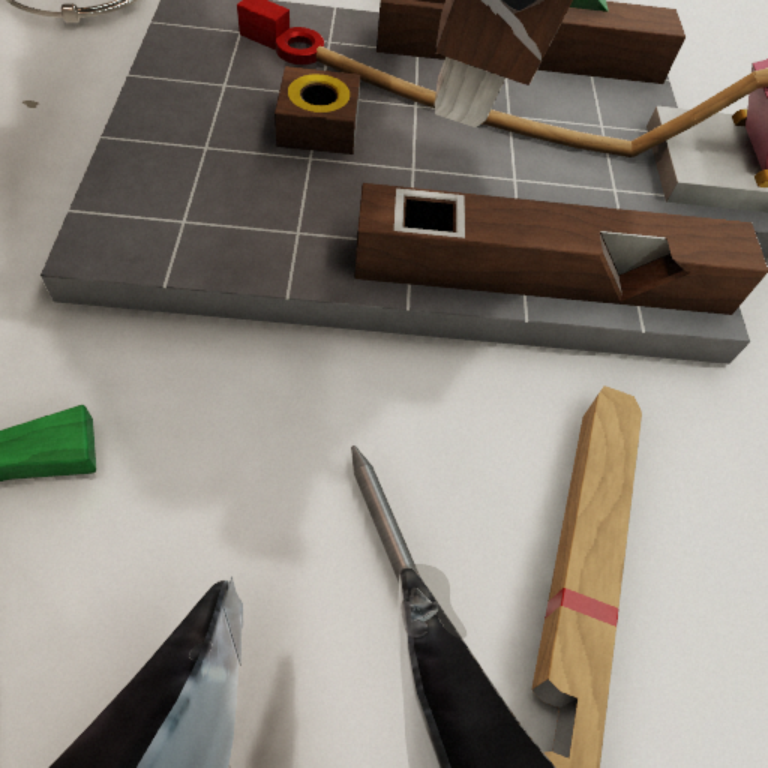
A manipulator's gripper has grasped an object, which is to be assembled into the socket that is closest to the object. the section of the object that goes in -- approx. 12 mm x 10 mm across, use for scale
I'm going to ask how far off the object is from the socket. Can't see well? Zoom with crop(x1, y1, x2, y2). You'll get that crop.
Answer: crop(260, 0, 590, 330)
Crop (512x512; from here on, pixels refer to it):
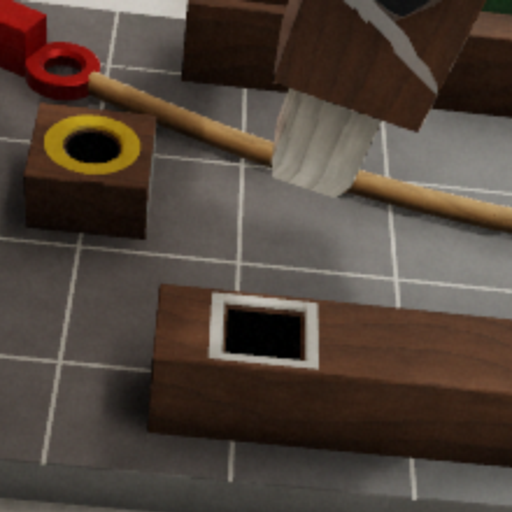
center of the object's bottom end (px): (305, 171)
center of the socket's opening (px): (264, 329)
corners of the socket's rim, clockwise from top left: (225, 302), (303, 310), (304, 358), (223, 350)
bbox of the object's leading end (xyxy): [268, 142, 340, 201]
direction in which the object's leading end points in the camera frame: [-0.27, 0.50, 0.82]
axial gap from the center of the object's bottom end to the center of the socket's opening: 27.7 mm
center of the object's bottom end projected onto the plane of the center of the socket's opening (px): (276, 317)
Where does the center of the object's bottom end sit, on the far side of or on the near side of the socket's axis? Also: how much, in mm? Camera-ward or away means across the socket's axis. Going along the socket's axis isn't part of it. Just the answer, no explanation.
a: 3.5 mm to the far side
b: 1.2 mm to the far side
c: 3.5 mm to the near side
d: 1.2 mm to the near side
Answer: a
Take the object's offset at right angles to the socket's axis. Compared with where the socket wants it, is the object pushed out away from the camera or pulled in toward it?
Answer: Pushed out
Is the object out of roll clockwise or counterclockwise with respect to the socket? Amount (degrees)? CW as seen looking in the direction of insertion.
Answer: clockwise, 5°
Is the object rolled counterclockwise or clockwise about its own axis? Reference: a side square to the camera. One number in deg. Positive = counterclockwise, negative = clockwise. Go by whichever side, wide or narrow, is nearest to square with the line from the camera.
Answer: 10
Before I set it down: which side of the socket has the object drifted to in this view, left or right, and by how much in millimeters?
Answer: Right, 1.5 millimeters
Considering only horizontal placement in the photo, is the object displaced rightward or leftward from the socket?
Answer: It's displaced rightward.
